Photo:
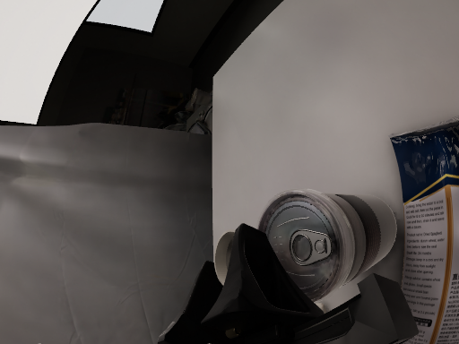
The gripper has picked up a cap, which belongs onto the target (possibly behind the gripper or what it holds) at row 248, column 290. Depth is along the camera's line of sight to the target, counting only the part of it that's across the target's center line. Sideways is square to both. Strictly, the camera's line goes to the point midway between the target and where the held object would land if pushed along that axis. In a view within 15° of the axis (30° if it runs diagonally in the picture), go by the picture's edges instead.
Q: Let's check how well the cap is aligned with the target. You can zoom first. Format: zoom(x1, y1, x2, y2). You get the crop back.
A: zoom(140, 90, 390, 340)
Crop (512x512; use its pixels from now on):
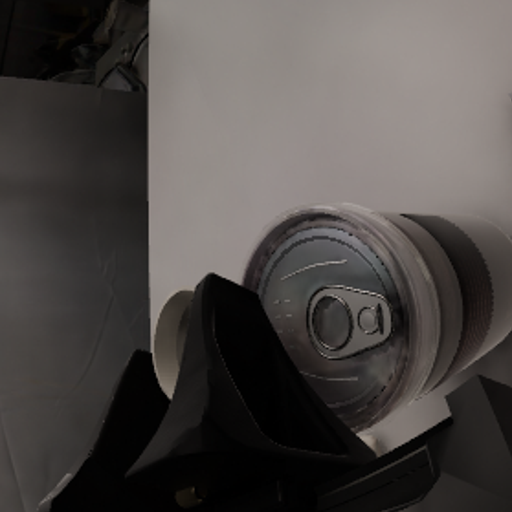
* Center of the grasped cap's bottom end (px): [210, 345]
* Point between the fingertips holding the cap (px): [190, 321]
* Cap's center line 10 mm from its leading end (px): [186, 345]
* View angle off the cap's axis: 51°
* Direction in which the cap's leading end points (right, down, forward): [0.81, 0.25, 0.53]
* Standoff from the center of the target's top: 14.0 mm
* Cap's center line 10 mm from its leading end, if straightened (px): [185, 349]
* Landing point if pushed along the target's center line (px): [243, 340]
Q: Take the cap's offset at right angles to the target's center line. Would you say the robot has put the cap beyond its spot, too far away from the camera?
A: Yes
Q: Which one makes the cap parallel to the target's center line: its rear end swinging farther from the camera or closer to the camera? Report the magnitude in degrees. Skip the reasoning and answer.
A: 6° farther
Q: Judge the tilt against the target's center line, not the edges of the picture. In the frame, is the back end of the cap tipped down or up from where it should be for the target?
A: up
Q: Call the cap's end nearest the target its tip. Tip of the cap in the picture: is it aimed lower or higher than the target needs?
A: lower
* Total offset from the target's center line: 32.8 mm
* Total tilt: 9°
